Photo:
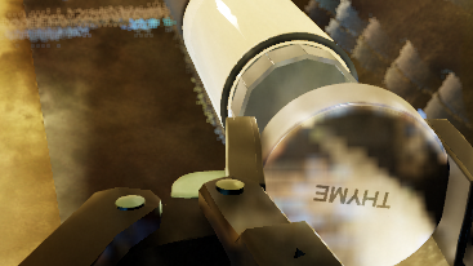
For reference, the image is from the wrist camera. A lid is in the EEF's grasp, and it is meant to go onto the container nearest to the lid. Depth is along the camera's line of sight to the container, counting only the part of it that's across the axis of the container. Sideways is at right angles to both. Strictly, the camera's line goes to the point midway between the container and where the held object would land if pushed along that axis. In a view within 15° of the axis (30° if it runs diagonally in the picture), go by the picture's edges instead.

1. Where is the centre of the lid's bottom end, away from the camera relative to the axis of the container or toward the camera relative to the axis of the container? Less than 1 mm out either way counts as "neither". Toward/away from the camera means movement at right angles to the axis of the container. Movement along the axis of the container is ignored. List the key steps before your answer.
Leading end at [342, 171], container at [301, 116]
Gap along the axis ≈ 38.4 mm
Pushed straight on, it lands at [295, 105]
Its miss has a component of 12.3 px toward the camera
Scale that way ≈ 3.04 px/mm
Offset = 12.3 / 3.04 = 4.0 mm
So: Toward

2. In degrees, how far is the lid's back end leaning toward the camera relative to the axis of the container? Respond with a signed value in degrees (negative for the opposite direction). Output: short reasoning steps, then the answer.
Leading end at [342, 171]
10 mm back along its center line: [350, 190]
If it were straight, that would be at [357, 192]
The difference has a component of 5.4 px toward the camera
At about 3.58 px/mm, that's 5.4 / 3.58 = 1.5 mm
Its back end leans asin(1.5 / 10) = 9° that way, so its leading end points away from the camera
So: +9

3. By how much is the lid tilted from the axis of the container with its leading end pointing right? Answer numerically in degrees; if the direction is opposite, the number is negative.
+5
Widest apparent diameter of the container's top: 131 px
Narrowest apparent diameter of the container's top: 111 px
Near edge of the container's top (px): [266, 68]
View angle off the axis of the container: 31°
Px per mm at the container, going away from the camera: 3.0
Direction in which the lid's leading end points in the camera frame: [-0.03, -0.43, 0.90]
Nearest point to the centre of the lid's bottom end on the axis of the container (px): [348, 183]
